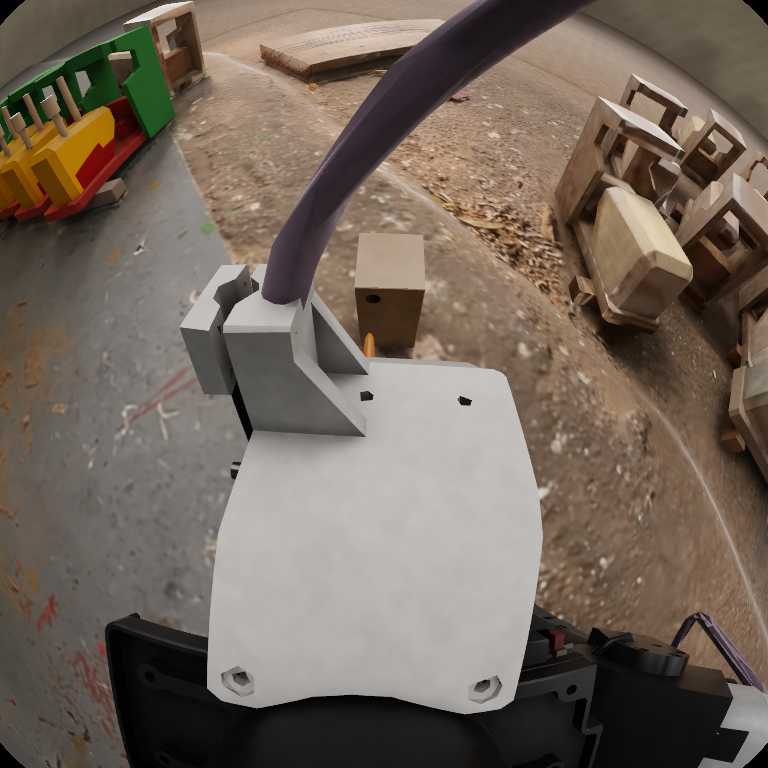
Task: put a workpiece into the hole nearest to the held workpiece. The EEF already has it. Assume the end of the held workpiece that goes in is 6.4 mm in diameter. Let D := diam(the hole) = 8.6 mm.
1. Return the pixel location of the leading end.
(369, 334)
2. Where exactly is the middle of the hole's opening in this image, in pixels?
(373, 299)
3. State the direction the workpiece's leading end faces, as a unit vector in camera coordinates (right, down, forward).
[0.01, -0.89, 0.46]
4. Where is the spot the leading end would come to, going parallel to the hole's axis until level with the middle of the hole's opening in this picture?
(371, 301)
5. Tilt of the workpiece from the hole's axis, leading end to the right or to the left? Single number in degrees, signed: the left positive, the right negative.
0
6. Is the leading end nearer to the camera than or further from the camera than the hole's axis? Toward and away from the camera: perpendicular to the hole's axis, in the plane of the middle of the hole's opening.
Further
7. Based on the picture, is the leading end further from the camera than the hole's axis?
Yes
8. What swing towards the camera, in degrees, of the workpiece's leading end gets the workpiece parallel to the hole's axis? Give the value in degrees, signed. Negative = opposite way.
7
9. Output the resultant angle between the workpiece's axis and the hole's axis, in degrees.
7 degrees
